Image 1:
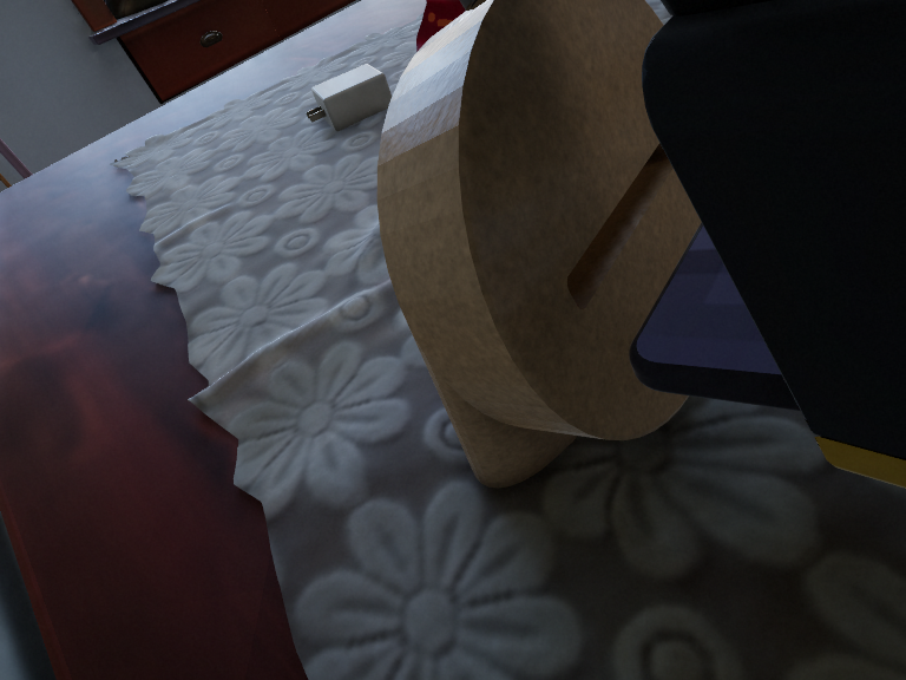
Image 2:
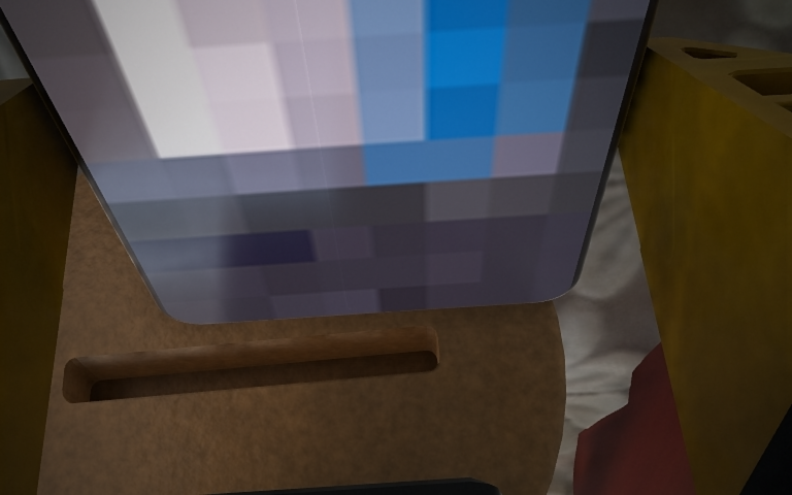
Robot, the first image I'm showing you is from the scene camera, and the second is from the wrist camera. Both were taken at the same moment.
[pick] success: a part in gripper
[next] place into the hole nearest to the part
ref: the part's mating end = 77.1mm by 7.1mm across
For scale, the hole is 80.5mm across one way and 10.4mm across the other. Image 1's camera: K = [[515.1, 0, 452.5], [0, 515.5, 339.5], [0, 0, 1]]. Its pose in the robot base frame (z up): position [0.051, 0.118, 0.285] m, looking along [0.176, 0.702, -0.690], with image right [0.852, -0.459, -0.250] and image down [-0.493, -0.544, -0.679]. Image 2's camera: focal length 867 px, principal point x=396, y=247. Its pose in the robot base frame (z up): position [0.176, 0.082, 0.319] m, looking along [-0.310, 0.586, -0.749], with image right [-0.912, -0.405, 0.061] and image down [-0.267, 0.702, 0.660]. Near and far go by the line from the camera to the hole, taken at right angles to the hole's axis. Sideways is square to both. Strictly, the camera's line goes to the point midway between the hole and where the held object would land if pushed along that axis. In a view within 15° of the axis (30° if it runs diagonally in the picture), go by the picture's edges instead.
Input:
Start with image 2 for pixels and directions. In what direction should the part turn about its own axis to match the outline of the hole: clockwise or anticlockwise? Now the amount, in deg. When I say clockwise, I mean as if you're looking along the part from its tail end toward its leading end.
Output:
anticlockwise, 1°
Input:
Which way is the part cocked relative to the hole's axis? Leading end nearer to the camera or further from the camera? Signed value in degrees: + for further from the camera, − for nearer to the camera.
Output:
-5
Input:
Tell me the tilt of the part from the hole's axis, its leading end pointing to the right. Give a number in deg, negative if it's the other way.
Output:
-3
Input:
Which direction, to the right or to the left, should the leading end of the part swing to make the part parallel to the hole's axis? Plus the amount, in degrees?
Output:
right, 3°
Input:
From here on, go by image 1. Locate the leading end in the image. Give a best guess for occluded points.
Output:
x=685, y=259
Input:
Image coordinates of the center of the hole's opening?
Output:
x=632, y=207
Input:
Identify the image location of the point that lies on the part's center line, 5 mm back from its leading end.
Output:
x=708, y=257
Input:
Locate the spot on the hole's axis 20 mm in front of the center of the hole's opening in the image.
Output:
x=702, y=191
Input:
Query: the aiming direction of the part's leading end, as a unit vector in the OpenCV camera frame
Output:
[-0.69, -0.07, 0.72]
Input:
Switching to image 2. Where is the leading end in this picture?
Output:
x=369, y=301
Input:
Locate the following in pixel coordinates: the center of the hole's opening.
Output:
x=250, y=364
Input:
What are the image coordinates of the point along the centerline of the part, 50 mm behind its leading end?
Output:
x=349, y=130
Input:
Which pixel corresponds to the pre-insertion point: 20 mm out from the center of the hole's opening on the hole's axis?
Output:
x=230, y=330
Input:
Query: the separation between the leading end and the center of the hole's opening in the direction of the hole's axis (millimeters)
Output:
23.5 mm
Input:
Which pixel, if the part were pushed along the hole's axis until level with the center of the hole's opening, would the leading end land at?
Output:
x=377, y=344
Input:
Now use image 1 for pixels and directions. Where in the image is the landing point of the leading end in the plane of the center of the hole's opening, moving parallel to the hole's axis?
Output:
x=597, y=271
